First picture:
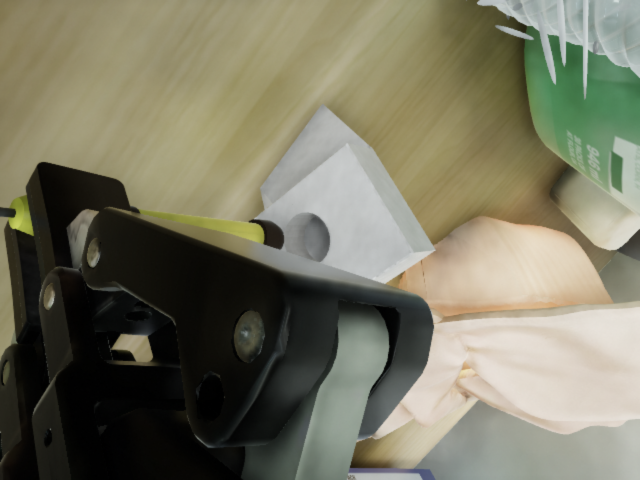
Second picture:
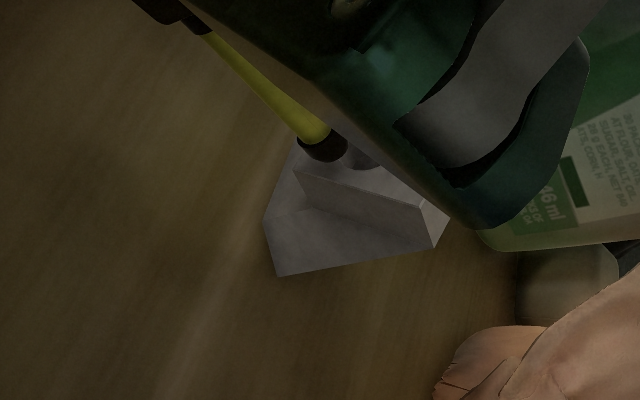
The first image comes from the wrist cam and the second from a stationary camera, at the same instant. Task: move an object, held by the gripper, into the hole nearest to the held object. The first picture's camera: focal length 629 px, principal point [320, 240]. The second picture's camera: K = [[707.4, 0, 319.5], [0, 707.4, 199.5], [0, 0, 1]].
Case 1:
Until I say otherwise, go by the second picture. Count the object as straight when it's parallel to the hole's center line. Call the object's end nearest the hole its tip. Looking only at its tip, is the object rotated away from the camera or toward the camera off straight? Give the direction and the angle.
Toward the camera, 6.0°

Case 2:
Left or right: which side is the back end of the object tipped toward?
Left

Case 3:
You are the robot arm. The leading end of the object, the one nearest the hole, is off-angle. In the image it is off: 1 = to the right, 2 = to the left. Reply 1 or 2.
1

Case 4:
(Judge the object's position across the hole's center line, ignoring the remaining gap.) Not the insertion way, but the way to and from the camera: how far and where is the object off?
1.5 mm too close to the camera

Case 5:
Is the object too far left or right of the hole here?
left
